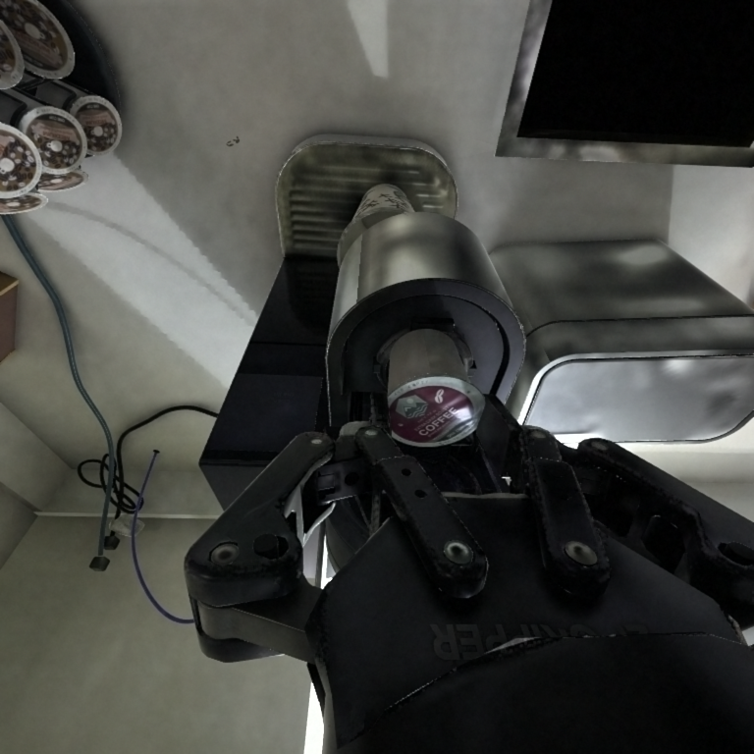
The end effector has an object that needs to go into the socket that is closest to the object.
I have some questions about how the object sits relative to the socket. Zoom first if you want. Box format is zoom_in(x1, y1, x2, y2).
zoom_in(310, 250, 530, 470)
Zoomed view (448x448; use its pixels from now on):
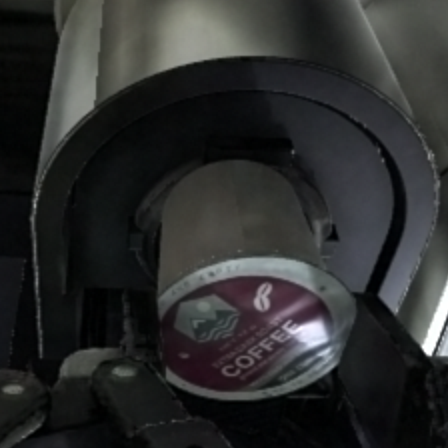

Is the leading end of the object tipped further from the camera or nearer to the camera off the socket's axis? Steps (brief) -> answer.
If it were straight, the object would be seen about 41° from end-on
It's seen about 40° from end-on
Its back end leans 41 - 40 = 1° nearer to the camera, so its leading end points further from the camera
=> Further

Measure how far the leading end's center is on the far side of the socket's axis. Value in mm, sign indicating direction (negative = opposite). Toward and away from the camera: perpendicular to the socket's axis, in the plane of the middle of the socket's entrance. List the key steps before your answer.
Leading end at [229, 213], socket at [232, 246]
Gap along the axis ≈ 1.5 mm
Pushed straight in, it lands at [229, 210]
Its miss has a component of 36.5 px nearer to the camera
Scale that way ≈ 2.59 px/mm
Offset = 36.5 / 2.59 = 14.1 mm
=> -14.1
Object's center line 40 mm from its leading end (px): [246, 320]
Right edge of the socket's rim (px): [313, 235]
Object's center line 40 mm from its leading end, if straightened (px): [244, 324]
